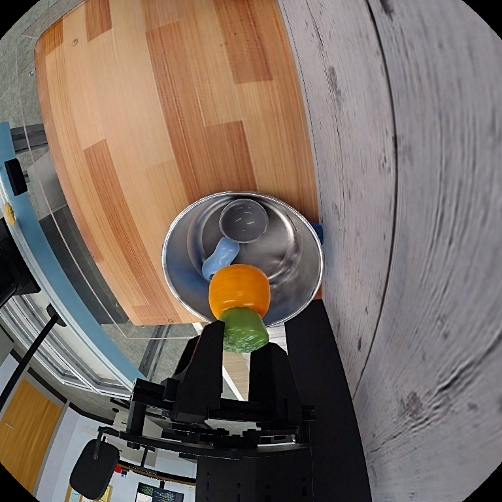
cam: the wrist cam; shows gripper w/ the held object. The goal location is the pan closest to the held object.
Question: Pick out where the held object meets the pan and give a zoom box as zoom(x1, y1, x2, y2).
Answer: zoom(100, 140, 390, 430)
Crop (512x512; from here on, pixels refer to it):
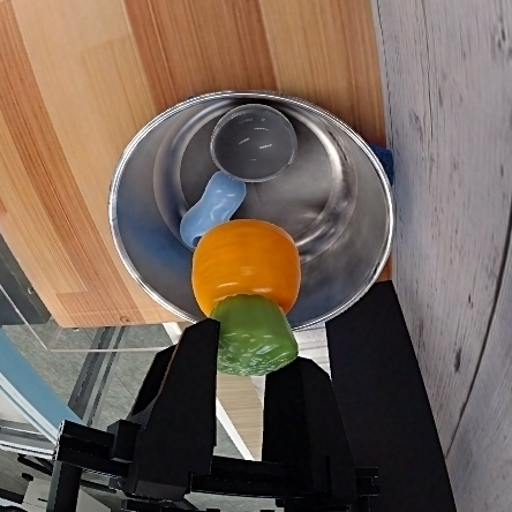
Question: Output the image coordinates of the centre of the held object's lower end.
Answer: (246, 248)
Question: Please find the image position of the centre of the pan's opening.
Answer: (248, 237)
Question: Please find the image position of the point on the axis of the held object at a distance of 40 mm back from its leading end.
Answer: (246, 344)
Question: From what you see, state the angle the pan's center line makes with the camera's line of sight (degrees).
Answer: 35.7°
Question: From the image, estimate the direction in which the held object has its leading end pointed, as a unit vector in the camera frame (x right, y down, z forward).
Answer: [-0.03, -0.68, 0.73]
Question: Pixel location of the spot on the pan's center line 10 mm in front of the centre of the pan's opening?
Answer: (246, 252)
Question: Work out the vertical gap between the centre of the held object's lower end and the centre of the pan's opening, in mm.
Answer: 5.9 mm
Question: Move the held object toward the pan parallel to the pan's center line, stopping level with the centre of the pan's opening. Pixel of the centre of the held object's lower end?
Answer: (247, 239)
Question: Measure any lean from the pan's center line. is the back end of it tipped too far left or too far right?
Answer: right
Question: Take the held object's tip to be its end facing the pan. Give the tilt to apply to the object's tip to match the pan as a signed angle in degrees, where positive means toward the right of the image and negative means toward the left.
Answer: +4.2°
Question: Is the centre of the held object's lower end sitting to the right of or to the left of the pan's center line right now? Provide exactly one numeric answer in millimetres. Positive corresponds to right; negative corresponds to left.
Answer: -0.3
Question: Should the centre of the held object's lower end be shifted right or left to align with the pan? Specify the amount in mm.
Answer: right, 0.3 mm
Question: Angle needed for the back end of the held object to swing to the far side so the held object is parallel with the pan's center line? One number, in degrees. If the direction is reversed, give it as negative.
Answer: -13.1
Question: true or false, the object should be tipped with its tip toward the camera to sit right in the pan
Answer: false
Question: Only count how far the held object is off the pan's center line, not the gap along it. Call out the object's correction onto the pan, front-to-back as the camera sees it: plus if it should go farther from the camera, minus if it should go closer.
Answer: -0.9 mm
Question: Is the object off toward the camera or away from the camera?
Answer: away from the camera
